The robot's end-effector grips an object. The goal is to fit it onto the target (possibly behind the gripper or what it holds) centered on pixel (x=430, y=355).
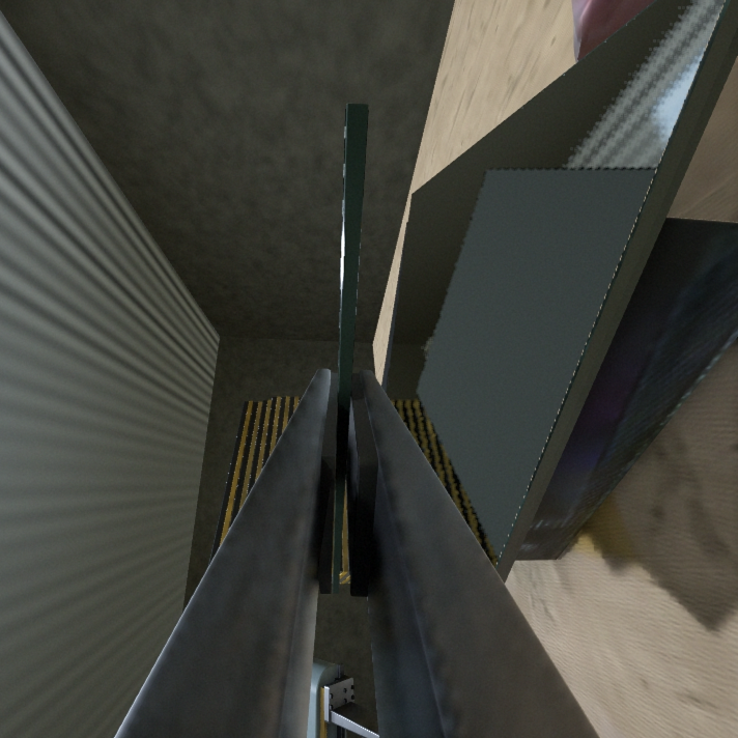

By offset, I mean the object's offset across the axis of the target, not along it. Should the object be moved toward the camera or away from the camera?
toward the camera
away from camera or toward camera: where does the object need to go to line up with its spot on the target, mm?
toward camera, 10.2 mm
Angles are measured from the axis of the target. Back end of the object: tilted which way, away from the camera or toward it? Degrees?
Away from the camera, 3.5°
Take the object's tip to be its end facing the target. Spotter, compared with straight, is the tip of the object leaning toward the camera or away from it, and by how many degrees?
Toward the camera, 3.5°
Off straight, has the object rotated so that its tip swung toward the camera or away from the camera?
Toward the camera
